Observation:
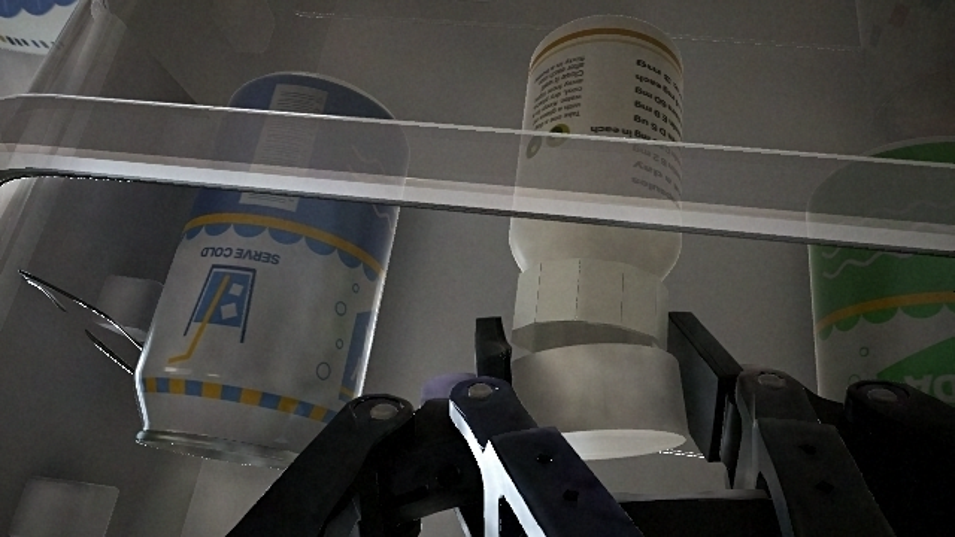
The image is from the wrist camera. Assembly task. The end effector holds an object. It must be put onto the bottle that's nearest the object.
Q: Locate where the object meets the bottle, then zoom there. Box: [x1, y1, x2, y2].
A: [440, 217, 760, 537]
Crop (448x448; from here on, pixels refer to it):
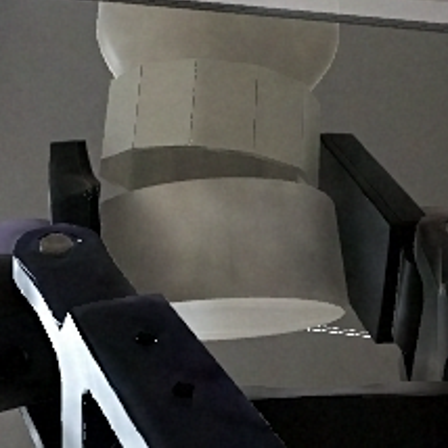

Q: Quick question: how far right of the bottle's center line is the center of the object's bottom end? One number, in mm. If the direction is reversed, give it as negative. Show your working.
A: Leading end at [205, 216], bottle at [204, 181]
Gap along the axis ≈ 4.8 mm
Pushed straight on, it lands at [207, 190]
Its miss has a component of 3.6 px right
Scale that way ≈ 5.71 px/mm
Offset = 3.6 / 5.71 = 0.6 mm
=> 0.6

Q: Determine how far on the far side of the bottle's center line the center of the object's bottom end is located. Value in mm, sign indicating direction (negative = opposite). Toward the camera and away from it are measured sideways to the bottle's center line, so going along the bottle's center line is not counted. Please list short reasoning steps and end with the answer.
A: Leading end at [205, 216], bottle at [204, 181]
Gap along the axis ≈ 4.8 mm
Pushed straight on, it lands at [207, 190]
Its miss has a component of 8.3 px farther from the camera
Scale that way ≈ 1.54 px/mm
Offset = 8.3 / 1.54 = 5.4 mm
=> 5.4

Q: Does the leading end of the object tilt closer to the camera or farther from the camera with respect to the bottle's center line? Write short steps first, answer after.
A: Leading end at [205, 216]
10 mm back along its center line: [211, 271]
If it were straight, that would be at [201, 271]
The difference has a component of 0.3 px closer to the camera
At about 1.08 px/mm, that's 0.3 / 1.08 = 0.3 mm
Its rear end leans asin(0.3 / 10) = 2° that way, so its leading end points farther from the camera
=> Farther

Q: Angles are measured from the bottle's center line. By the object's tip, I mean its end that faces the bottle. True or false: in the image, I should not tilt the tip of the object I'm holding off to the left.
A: True

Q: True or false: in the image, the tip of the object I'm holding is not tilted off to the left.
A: False
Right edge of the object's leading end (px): [332, 208]
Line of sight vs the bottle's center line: 74°
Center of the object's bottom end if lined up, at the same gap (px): [202, 208]
